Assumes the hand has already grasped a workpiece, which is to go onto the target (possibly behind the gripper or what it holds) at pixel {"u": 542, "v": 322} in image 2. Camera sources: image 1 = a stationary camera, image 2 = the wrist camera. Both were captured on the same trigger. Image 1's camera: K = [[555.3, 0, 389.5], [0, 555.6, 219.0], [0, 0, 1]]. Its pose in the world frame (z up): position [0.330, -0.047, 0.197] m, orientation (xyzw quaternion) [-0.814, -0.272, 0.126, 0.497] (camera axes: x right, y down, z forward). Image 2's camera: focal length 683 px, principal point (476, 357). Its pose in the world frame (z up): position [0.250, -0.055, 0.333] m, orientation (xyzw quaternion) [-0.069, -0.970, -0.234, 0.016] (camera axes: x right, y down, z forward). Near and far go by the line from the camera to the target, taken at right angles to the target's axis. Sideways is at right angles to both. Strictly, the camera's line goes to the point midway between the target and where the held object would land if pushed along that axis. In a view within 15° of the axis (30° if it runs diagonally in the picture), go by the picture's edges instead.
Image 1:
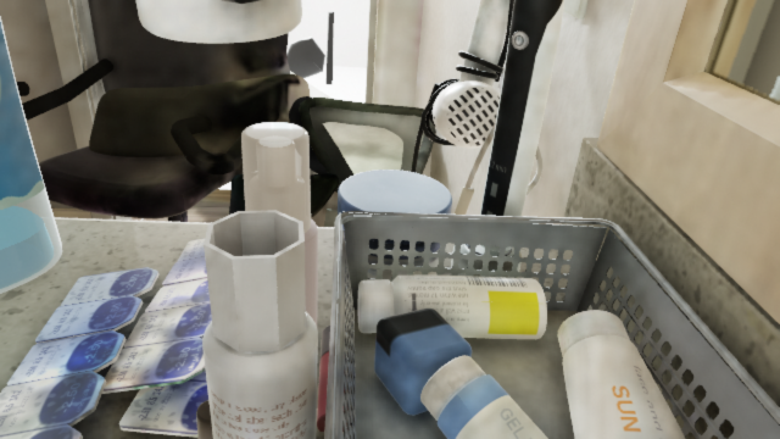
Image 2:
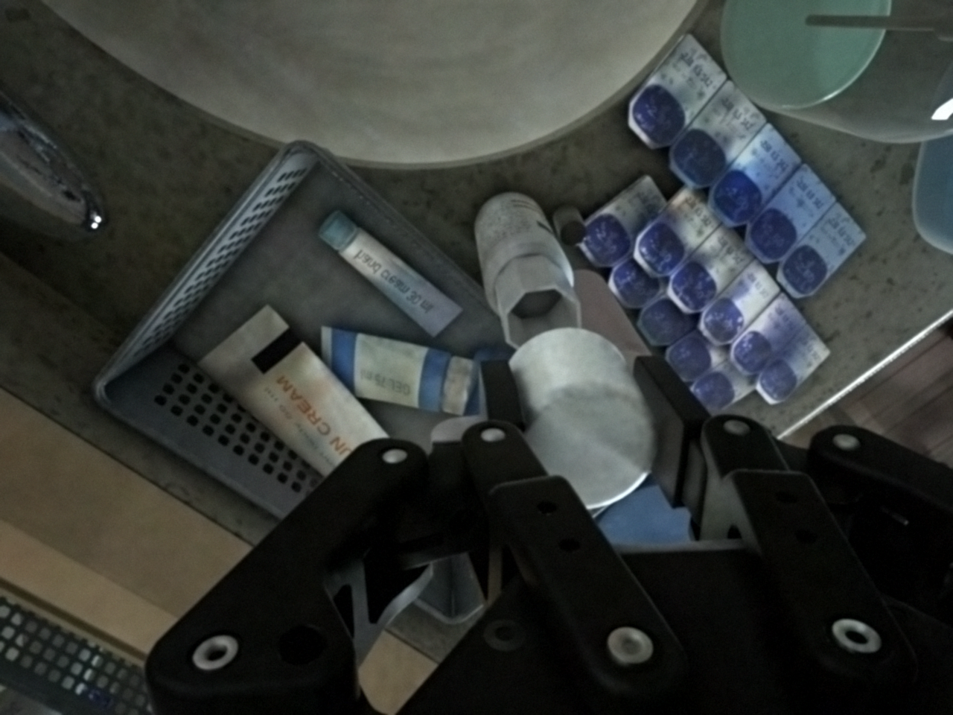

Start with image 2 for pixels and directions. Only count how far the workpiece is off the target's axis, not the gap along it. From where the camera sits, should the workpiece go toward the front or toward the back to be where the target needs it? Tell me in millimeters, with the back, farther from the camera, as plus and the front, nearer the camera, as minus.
+7.8 mm

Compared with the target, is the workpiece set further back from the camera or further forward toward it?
Further forward

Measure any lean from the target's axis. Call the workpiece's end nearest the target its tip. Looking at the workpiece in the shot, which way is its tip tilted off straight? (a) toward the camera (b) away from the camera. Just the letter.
b

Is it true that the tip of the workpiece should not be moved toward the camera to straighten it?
No
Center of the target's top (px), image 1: (255, 232)
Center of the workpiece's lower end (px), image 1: (224, 25)
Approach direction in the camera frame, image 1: [-0.06, 0.88, 0.47]
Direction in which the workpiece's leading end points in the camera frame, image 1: [-0.04, 0.84, 0.53]
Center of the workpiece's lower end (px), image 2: (564, 385)
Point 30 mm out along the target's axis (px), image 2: (557, 362)
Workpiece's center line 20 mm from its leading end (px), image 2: (576, 420)
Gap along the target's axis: 57.2 mm
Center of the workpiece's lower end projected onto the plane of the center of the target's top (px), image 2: (534, 303)
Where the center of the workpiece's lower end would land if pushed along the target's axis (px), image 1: (240, 245)
